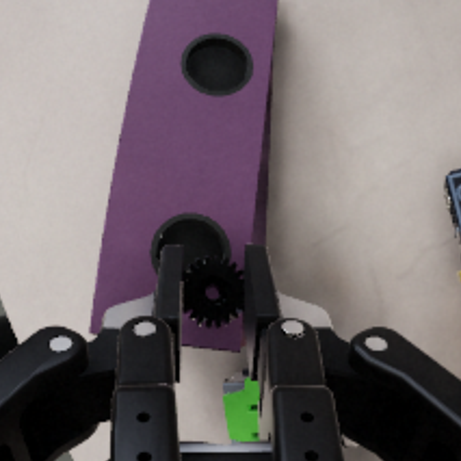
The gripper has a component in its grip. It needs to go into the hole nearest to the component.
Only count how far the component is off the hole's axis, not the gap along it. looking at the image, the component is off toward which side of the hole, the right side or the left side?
the right side

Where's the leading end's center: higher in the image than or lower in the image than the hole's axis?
lower

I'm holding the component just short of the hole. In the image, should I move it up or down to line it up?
up

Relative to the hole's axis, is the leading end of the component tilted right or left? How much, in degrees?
right, 3°

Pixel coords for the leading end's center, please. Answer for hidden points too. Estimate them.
[211, 294]

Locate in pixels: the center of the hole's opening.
[190, 252]

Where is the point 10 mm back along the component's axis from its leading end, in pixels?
[213, 291]

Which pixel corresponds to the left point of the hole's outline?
[156, 251]

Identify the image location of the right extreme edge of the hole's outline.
[225, 253]

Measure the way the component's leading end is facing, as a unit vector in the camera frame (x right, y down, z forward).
[-0.12, 0.20, 0.97]

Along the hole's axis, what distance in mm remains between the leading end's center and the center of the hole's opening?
Can't tell exactly when looking along the axis: probably 13 to 34 mm. A side view would settle it.

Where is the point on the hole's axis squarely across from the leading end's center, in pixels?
[193, 244]

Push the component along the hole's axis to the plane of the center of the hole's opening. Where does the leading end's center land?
[207, 297]

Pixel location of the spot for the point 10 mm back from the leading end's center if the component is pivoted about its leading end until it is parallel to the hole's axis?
[214, 292]
